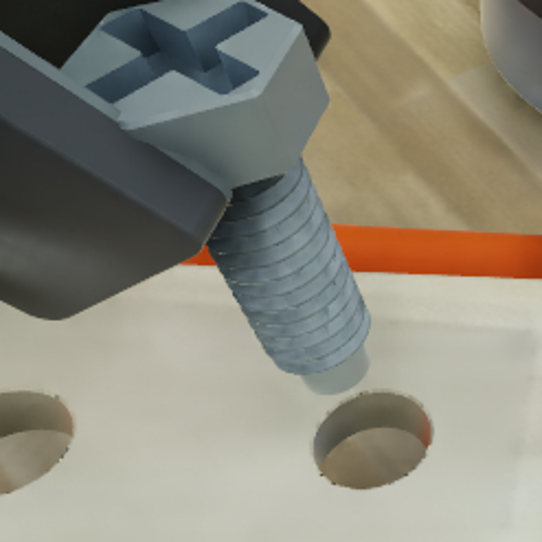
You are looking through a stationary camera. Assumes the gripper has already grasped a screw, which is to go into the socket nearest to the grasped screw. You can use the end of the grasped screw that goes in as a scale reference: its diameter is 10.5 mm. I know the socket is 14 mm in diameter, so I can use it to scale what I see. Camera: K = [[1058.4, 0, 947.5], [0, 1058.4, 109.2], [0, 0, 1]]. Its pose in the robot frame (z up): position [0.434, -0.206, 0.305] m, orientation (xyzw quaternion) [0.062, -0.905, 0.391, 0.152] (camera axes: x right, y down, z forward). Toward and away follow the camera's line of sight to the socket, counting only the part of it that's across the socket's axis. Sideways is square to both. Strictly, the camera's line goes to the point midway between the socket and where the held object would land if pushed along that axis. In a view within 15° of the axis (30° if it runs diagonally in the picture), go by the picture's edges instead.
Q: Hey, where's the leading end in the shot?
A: (338, 371)

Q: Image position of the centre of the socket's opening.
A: (373, 438)

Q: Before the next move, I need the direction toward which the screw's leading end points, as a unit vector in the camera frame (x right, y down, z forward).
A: [-0.11, 0.73, 0.68]

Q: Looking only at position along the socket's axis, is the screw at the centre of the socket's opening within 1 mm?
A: no

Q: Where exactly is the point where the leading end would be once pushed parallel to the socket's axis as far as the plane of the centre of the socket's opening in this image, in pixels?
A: (344, 438)

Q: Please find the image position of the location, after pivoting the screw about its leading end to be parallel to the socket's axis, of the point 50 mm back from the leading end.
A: (311, 83)

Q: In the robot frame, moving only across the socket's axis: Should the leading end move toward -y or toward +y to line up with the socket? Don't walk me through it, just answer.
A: -y

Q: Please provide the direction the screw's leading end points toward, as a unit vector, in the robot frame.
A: [-0.21, 0.00, -0.98]

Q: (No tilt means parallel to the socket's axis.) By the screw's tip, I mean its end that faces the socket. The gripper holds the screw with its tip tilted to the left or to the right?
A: The tip is tilted to the right.

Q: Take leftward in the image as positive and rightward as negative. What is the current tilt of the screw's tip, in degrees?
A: -11.2°

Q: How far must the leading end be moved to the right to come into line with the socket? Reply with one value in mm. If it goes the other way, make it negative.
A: 3

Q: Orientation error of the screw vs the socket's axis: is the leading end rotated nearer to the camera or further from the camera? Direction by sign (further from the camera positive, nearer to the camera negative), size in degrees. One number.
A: -5.3
